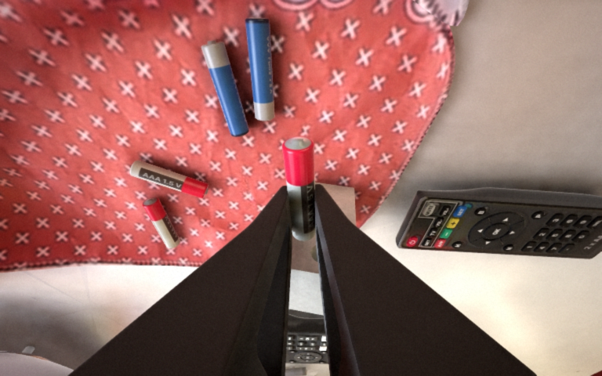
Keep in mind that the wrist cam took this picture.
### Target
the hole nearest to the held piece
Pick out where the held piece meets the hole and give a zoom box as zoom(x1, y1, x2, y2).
zoom(250, 170, 400, 320)
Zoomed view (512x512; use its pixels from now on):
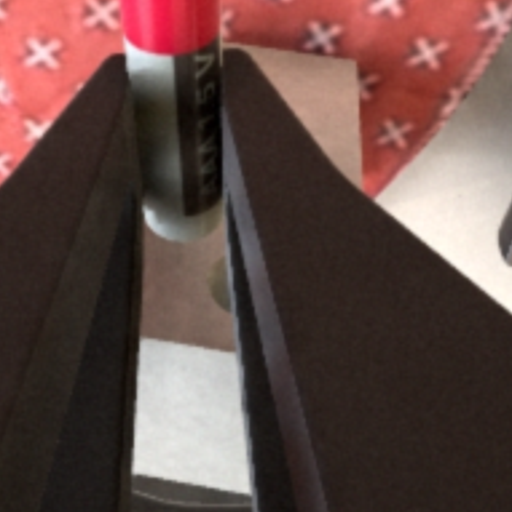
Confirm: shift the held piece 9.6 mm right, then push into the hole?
No. Swing the held piece's rear end 7 degrees right and 4 degrees away from the camera, pivoting on its leading end. Then make that move, and slide it straight in.
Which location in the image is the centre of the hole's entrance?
[249, 284]
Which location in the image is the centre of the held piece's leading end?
[185, 212]
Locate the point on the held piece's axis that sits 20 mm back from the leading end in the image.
[176, 93]
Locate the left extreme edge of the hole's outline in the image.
[207, 276]
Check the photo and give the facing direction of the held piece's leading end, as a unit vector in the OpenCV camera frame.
[0.05, 0.78, 0.63]
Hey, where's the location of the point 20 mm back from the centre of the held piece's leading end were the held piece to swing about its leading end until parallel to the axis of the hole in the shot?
[199, 89]
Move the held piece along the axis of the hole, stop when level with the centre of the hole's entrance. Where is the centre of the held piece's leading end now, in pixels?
[178, 273]
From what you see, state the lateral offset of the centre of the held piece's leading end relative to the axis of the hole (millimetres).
9.7
